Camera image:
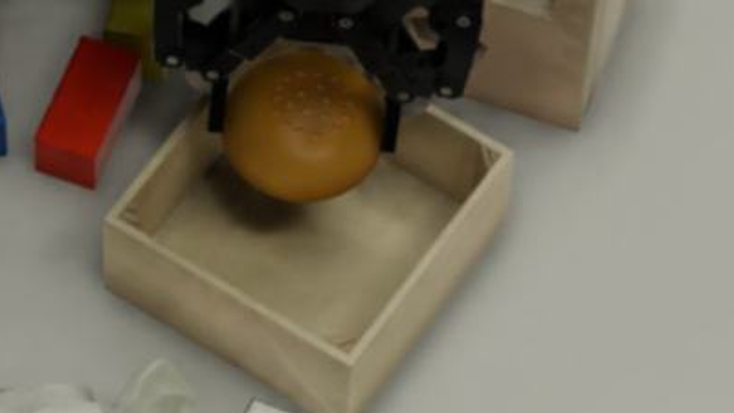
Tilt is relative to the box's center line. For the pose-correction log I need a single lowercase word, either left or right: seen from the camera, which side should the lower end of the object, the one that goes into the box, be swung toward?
right
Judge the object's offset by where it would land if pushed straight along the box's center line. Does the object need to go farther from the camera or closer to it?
Closer to the camera, by 24 mm.
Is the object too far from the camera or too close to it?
Too far from the camera, by 24 mm.
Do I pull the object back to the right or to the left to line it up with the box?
right
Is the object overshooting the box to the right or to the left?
left
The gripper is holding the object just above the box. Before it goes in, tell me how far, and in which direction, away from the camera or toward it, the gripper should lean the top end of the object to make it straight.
3 degrees, away from the camera
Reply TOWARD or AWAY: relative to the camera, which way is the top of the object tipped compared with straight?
TOWARD
